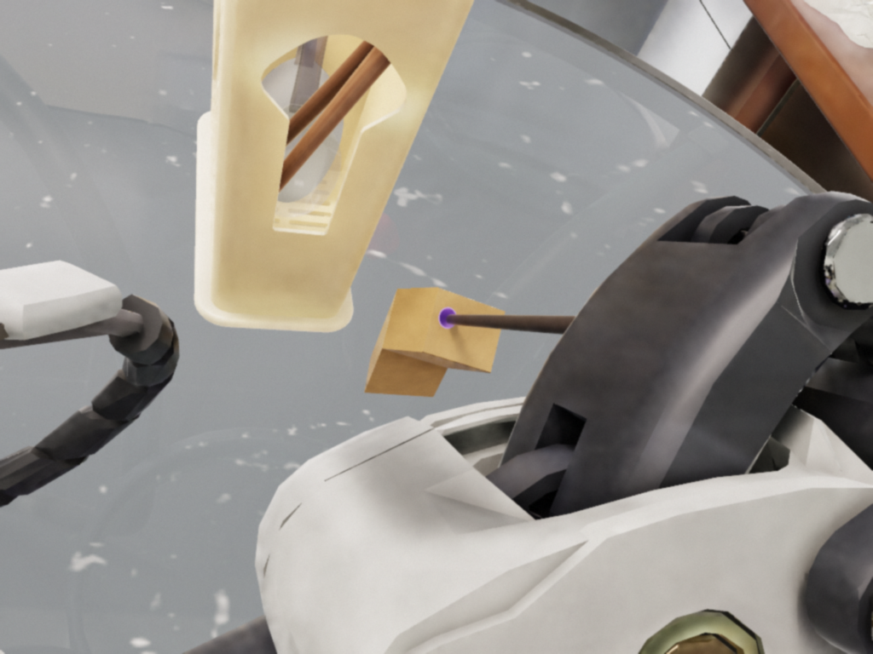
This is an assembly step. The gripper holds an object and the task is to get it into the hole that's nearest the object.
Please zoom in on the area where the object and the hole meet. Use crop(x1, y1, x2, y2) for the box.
crop(400, 270, 500, 370)
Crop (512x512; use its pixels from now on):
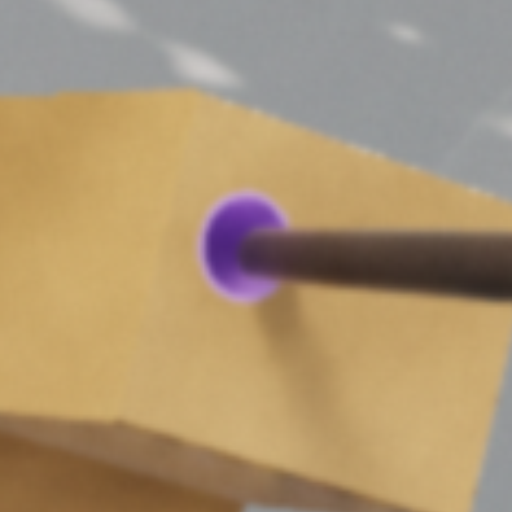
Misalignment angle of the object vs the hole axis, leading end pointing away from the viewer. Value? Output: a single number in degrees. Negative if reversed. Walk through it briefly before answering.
If it were straight, the object would be seen about 32° from end-on
It's seen about 30° from end-on
Its rear end leans 32 - 30 = 2° toward the viewer, so its leading end points away from the viewer
So: 2
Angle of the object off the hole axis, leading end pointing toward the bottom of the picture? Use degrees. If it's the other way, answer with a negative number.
-1
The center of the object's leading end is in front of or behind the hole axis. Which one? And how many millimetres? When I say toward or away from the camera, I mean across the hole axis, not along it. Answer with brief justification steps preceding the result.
Leading end at (254, 254), hole at (246, 246)
Gap along the axis ≈ 0.1 mm
Pushed straight in, it lands at (253, 254)
Its miss has a component of 7.3 px away from the viewer
Scale that way ≈ 12.46 px/mm
Offset = 7.3 / 12.46 = 0.6 mm
So: 0.6 mm behind
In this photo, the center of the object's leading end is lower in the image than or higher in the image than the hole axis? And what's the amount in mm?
0.5 mm lower
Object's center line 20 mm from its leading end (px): (409, 261)
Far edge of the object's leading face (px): (277, 254)
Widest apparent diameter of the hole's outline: 99 px
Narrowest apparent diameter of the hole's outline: 83 px
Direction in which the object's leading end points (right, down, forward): [-0.48, -0.03, 0.88]
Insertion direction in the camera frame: [-0.52, -0.02, 0.85]
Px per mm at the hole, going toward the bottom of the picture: 14.7
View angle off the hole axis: 32°
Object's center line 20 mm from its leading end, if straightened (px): (421, 258)
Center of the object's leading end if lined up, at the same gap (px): (246, 246)
